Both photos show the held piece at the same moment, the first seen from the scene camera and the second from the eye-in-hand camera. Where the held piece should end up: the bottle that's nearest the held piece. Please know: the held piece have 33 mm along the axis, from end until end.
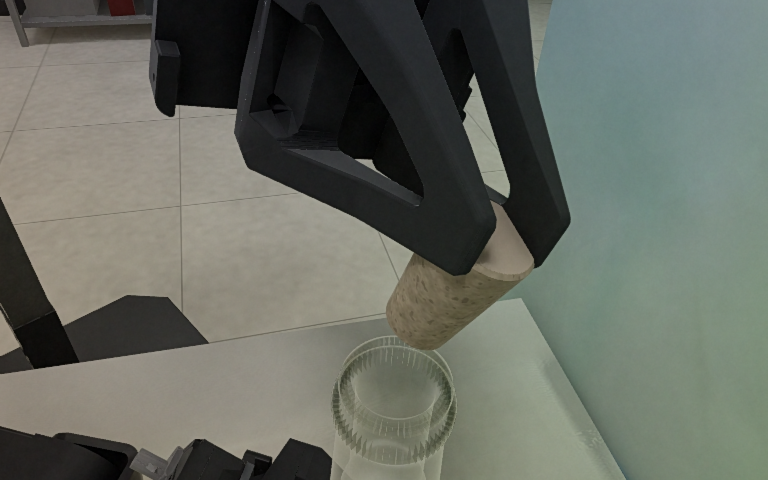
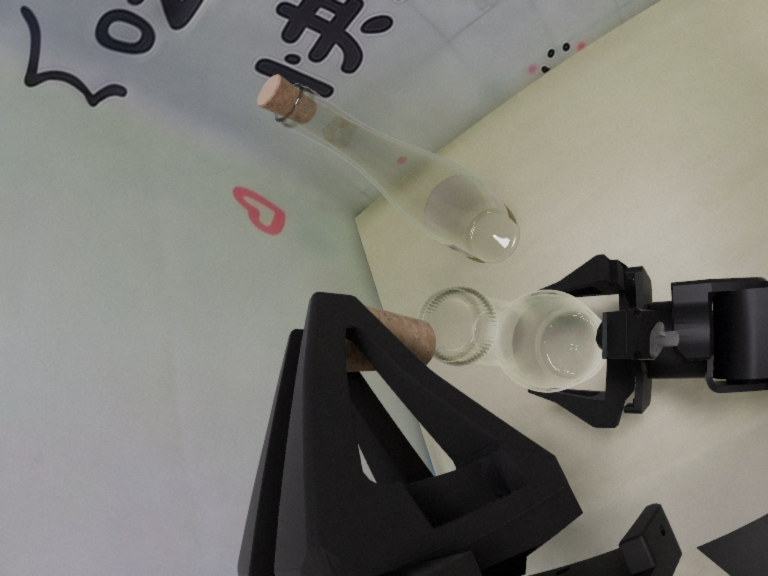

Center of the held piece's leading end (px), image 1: (416, 321)
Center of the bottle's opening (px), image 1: (396, 377)
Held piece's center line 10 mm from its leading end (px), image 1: (435, 297)
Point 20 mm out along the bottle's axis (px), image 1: (403, 321)
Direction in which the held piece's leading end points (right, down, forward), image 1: [-0.40, 0.63, 0.66]
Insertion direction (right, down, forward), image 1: [-0.06, 0.76, 0.64]
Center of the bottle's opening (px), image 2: (445, 324)
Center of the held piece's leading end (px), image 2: (422, 344)
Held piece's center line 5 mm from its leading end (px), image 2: (410, 343)
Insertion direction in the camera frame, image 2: [0.63, 0.17, 0.76]
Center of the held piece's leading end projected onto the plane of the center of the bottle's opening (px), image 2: (439, 345)
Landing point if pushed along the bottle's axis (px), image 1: (411, 352)
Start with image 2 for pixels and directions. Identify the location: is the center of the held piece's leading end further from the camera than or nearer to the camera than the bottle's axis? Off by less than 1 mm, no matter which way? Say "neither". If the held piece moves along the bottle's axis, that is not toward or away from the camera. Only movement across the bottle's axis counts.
Further
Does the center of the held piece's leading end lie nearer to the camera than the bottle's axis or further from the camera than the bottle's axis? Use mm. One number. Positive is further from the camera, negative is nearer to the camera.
1
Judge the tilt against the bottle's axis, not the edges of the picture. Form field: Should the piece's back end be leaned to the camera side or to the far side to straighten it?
The back end should be leaned 21° to the camera side.
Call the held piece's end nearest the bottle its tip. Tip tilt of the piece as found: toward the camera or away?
As found, the tip is tilted 21° toward the camera.
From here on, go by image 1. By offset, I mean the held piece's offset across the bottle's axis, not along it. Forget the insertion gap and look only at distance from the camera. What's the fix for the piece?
Move it toward the camera.
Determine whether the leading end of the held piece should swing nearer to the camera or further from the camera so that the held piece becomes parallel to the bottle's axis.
Nearer
